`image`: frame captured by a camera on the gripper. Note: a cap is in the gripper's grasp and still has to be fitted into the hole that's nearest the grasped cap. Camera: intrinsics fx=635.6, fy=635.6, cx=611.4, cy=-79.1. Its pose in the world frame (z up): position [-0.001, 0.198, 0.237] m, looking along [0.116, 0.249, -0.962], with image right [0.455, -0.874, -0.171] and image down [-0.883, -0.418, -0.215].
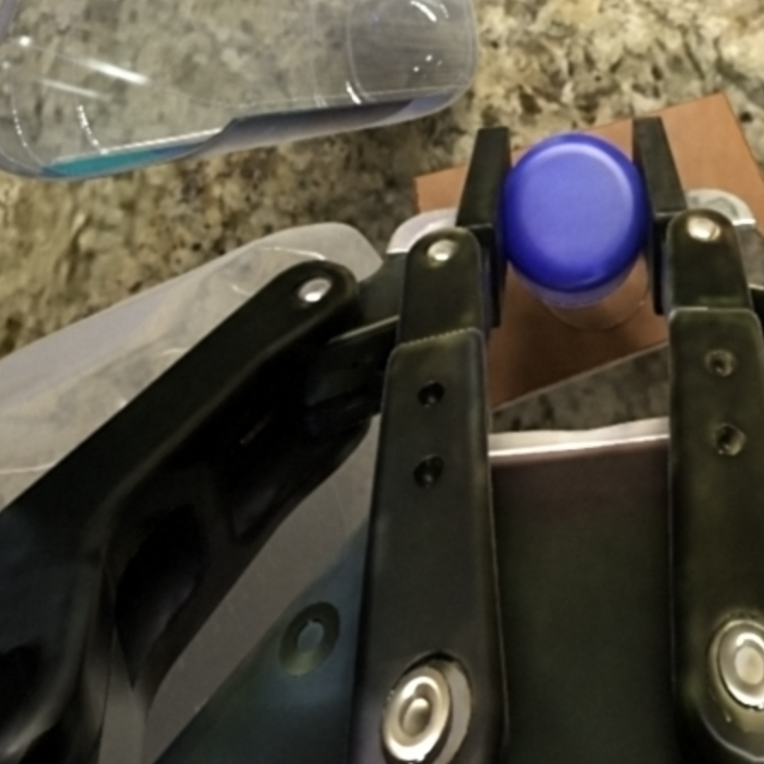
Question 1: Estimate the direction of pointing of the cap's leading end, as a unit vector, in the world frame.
[-0.45, -0.02, -0.89]
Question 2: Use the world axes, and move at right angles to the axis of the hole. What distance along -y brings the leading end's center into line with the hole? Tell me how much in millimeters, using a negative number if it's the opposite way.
5.4
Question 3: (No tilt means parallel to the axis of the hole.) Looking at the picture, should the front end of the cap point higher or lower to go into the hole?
lower
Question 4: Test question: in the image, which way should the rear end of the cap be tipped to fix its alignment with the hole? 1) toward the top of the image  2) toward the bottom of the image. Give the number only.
1
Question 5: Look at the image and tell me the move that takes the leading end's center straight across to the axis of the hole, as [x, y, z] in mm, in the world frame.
[3.3, -5.4, -2.0]
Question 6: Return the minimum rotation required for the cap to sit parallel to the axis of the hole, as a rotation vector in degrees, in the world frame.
[1, 4, -1]
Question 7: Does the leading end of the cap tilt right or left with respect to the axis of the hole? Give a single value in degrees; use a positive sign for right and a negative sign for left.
3
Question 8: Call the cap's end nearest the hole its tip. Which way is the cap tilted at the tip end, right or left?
Right
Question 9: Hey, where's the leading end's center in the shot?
[574, 227]
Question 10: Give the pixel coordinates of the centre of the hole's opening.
[593, 257]
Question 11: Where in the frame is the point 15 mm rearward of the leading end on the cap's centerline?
[573, 212]
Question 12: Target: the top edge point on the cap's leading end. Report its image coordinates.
[576, 157]
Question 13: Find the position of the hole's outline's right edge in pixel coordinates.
[654, 258]
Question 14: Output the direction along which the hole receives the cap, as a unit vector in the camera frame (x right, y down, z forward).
[-0.09, 0.64, 0.76]
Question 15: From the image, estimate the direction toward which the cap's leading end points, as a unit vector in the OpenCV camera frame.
[-0.04, 0.60, 0.80]
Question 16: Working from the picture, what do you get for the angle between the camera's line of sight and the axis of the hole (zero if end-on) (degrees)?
13
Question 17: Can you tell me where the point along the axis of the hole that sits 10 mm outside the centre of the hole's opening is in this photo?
[596, 248]
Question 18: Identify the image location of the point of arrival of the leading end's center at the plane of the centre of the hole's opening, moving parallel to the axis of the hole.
[569, 260]
